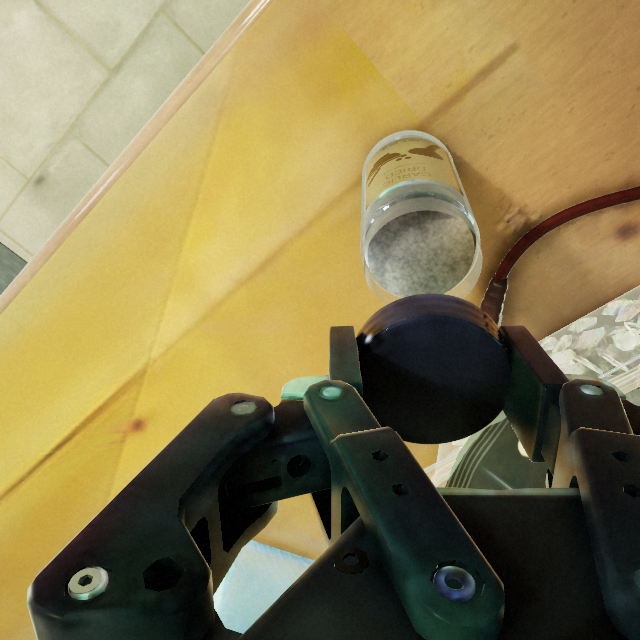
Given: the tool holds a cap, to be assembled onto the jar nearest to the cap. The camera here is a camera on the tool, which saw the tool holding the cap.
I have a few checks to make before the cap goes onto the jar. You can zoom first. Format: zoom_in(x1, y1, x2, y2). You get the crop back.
zoom_in(260, 80, 590, 410)
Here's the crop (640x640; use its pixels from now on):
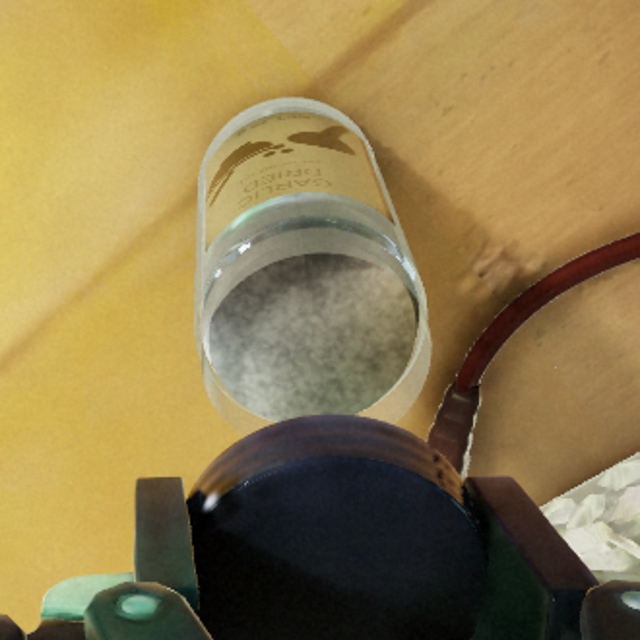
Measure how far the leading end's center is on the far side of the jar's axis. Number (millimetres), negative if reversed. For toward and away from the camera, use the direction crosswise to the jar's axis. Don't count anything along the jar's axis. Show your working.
Leading end at (324, 541), jar at (311, 337)
Gap along the axis ≈ 43.2 mm
Pushed straight on, it lands at (304, 399)
Its miss has a component of 60.0 px away from the camera
Scale that way ≈ 4.84 px/mm
Offset = 60.0 / 4.84 = 12.4 mm
So: 12.4
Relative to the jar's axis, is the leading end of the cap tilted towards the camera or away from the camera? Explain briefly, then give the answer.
Leading end at (324, 541)
10 mm back along its center line: (329, 580)
If it were straight, that would be at (330, 583)
The difference has a component of 2.2 px towards the camera
At about 5.37 px/mm, that's 2.2 / 5.37 = 0.4 mm
Its rear end leans asin(0.4 / 10) = 2° that way, so its leading end points away from the camera
So: Away
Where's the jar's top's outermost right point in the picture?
(416, 320)
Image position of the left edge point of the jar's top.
(209, 354)
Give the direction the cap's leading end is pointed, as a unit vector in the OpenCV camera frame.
[0.08, -0.52, 0.85]
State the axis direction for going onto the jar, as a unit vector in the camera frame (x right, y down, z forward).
[0.07, -0.55, 0.83]
